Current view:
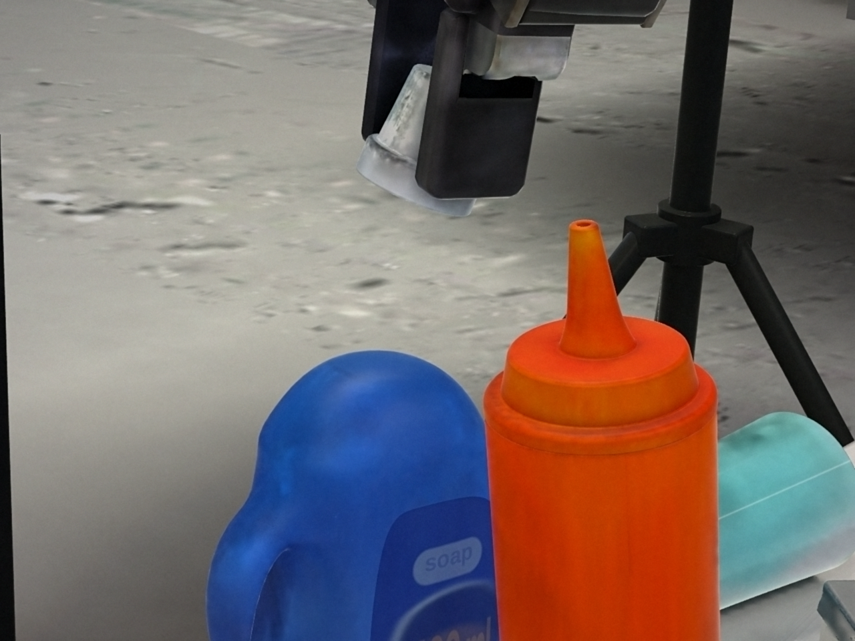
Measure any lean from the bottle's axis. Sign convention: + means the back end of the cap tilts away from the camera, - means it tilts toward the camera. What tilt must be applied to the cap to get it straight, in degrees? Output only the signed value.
-6
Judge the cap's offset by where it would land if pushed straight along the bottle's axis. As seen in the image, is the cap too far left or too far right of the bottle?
Too far right
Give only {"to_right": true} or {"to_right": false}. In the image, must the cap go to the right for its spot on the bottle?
{"to_right": false}
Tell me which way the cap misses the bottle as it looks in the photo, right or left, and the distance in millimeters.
Right, 6.9 millimeters
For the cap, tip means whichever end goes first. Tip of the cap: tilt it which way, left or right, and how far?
19° to the right
